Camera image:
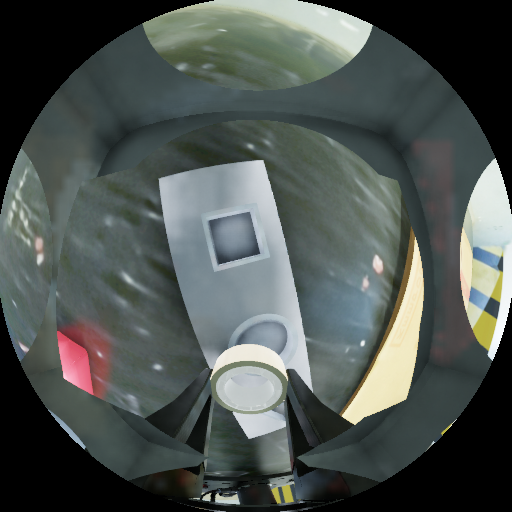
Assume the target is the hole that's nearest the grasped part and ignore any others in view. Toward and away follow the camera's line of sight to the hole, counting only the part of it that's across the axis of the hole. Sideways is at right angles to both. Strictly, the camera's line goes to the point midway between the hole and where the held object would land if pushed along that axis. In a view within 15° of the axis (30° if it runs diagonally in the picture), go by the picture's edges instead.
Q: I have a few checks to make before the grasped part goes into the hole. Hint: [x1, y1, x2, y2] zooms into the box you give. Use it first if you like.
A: [130, 250, 330, 450]
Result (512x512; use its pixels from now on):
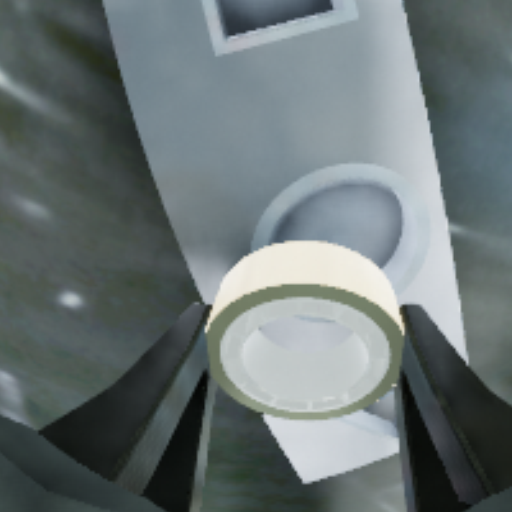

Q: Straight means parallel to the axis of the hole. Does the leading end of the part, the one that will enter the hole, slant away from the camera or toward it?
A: away

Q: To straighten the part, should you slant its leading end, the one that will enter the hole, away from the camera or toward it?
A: toward

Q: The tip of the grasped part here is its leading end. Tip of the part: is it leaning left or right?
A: Right.

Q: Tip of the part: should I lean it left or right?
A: Left.

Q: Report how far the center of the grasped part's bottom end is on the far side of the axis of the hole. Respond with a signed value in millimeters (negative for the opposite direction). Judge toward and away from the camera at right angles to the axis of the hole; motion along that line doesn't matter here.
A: 0.2
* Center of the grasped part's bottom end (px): [306, 314]
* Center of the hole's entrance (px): [345, 250]
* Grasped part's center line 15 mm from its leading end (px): [305, 354]
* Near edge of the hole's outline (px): [317, 186]
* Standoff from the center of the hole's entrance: 18.8 mm
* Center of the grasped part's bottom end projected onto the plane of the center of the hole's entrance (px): [291, 275]
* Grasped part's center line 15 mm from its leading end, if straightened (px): [321, 353]
